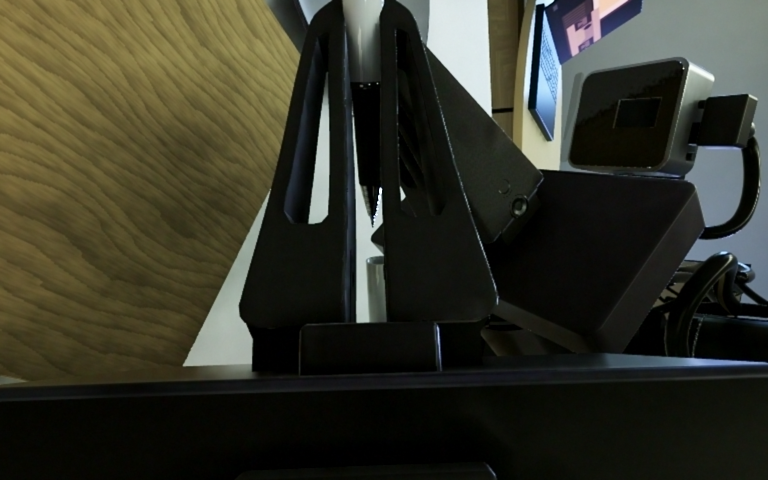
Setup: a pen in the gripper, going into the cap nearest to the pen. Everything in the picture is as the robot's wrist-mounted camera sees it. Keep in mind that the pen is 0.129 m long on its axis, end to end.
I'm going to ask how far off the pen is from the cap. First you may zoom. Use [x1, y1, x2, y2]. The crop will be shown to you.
[250, 100, 490, 340]
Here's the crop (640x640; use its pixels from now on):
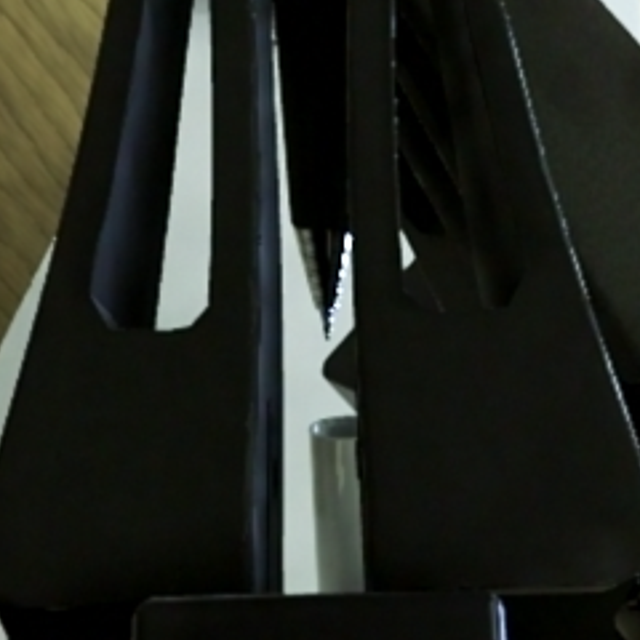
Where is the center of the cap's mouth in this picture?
[348, 427]
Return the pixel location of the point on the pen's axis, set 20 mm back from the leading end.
[319, 146]
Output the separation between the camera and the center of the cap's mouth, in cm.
12.3 cm
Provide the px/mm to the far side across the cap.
2.8
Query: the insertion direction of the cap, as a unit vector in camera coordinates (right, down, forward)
[0.04, 0.96, 0.27]
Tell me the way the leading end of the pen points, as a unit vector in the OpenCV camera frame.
[0.03, 0.91, 0.42]
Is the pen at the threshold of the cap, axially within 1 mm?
No
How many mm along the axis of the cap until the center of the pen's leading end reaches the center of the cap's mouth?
12 mm
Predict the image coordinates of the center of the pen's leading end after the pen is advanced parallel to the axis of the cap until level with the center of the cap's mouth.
[332, 453]
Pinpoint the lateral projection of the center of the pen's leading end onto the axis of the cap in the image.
[344, 322]
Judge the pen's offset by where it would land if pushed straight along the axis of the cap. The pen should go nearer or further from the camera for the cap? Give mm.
Further, 8 mm.
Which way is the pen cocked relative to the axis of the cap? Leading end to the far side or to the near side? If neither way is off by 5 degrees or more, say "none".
Far side
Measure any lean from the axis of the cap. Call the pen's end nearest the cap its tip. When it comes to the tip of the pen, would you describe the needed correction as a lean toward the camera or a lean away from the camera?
Toward
